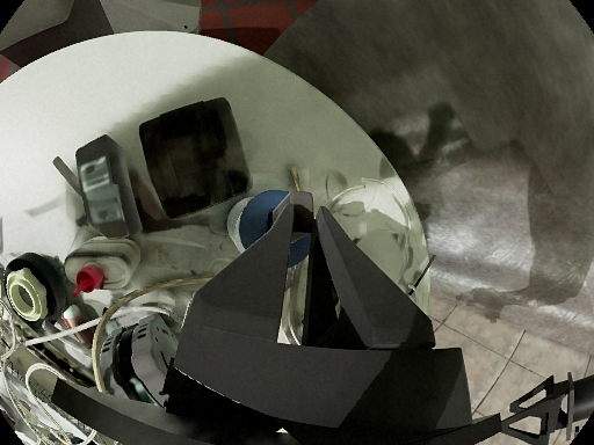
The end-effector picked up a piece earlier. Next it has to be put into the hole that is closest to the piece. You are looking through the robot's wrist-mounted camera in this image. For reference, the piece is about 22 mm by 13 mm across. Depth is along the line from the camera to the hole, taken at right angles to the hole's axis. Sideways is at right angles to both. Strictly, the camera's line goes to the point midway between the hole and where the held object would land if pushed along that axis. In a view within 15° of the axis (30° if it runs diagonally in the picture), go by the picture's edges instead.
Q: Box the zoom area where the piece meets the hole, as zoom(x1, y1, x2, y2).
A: zoom(220, 160, 340, 280)
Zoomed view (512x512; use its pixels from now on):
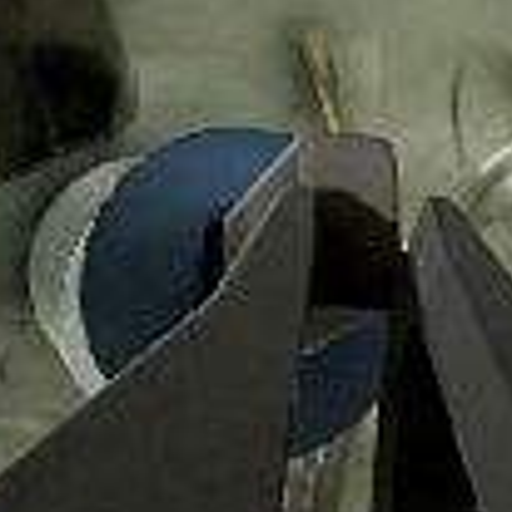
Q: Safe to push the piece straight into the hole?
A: No. Tilt the piece's back end 5 degrees toward the bottom of the picture and 4 degrees toward the viewer, pivoting on its leading end. Roll it 6 degrees clockwise, as seen from its back end. Then push it straight in.
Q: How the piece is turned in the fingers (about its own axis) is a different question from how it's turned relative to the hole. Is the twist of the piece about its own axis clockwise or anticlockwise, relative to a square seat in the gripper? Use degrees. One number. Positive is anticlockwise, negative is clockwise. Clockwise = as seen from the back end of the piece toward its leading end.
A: +11
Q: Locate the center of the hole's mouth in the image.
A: (252, 292)
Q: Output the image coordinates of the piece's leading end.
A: (262, 286)
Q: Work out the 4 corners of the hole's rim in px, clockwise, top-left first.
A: (209, 199), (316, 219), (296, 384), (186, 368)
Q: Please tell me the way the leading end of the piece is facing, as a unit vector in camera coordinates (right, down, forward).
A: [-0.35, 0.25, 0.90]
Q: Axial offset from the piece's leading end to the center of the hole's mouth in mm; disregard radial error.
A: Unclear from this far: about 0 to 7 mm. A closer look would help.
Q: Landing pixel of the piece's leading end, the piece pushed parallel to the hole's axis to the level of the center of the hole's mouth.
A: (254, 290)
